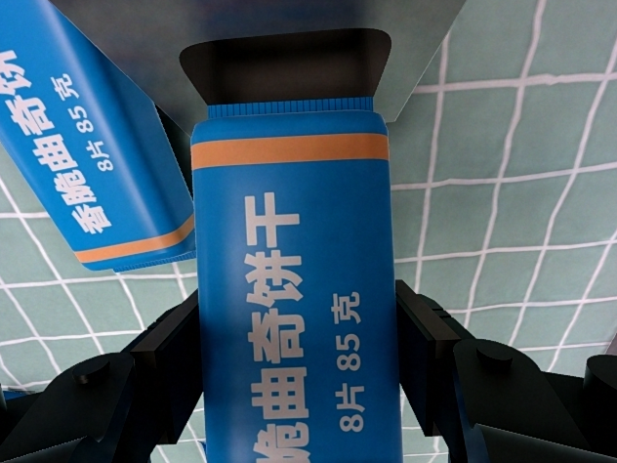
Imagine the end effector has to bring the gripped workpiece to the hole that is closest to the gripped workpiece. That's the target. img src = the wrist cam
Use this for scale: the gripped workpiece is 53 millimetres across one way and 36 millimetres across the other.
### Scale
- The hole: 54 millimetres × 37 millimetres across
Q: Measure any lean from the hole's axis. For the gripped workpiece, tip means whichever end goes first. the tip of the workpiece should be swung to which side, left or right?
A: left
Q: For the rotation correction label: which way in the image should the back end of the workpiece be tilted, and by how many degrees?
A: Right, 2°
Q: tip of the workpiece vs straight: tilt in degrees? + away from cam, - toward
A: -6°
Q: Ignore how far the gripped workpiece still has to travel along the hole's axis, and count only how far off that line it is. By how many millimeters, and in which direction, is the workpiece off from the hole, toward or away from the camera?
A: 3.7 mm away from the camera
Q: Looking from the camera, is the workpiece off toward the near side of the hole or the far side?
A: Far side
